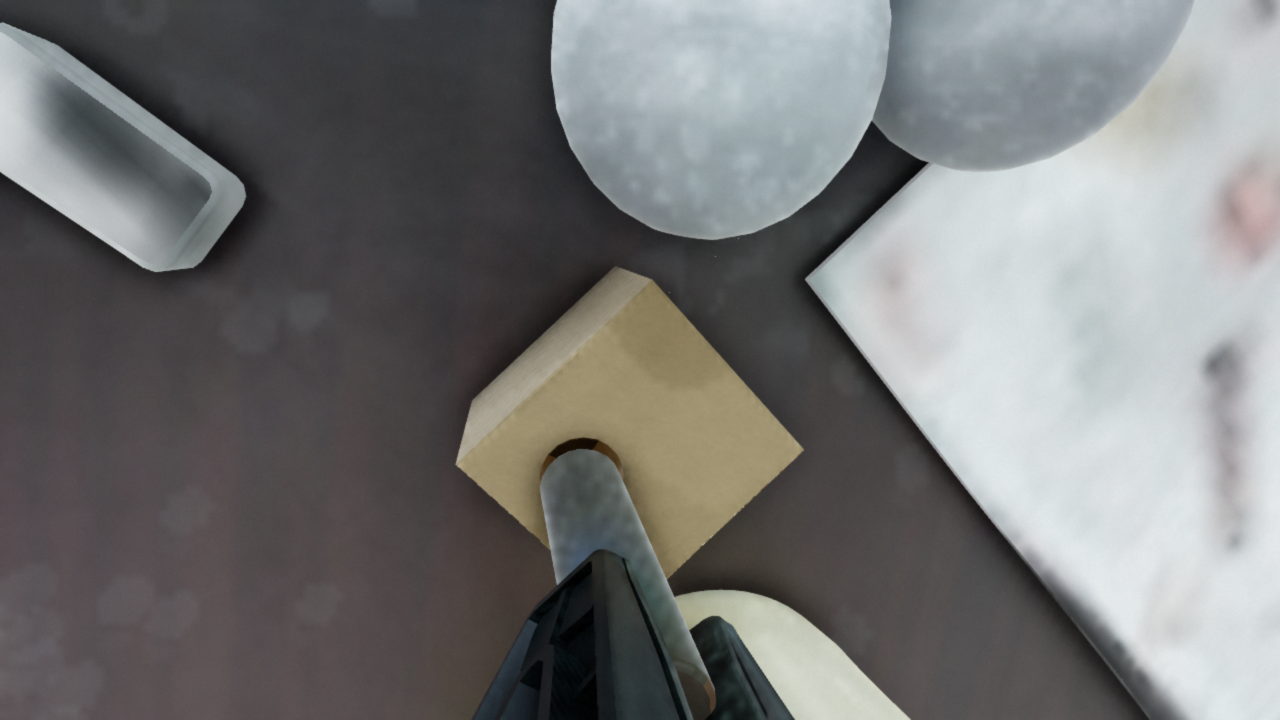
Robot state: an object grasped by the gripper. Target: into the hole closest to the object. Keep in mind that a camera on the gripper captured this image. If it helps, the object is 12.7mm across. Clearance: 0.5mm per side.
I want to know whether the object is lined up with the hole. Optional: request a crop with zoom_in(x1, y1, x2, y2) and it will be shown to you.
zoom_in(460, 370, 660, 570)
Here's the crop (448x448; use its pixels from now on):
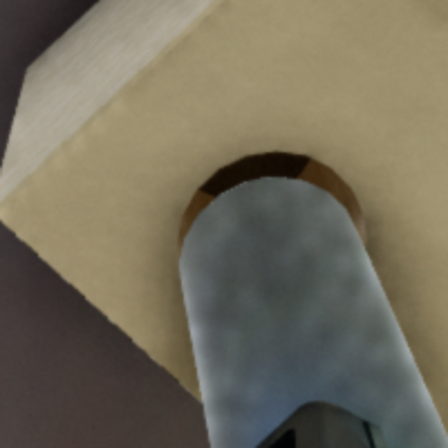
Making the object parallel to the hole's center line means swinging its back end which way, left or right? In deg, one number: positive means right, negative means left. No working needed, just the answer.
-1
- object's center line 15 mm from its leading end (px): (303,366)
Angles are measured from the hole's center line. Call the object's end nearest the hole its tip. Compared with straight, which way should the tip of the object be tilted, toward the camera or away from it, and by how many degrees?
Away from the camera, 6°
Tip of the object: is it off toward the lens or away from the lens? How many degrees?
Toward the lens, 6°
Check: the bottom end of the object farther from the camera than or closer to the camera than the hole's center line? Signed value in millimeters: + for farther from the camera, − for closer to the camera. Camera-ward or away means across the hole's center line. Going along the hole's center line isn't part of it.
0
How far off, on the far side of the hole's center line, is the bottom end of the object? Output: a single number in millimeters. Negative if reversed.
0
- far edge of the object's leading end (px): (288,332)
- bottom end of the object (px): (269,255)
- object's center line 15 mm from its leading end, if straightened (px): (291,345)
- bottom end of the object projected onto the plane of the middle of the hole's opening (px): (265,241)
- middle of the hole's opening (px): (273,242)
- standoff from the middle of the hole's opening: 3 mm
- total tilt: 6 degrees
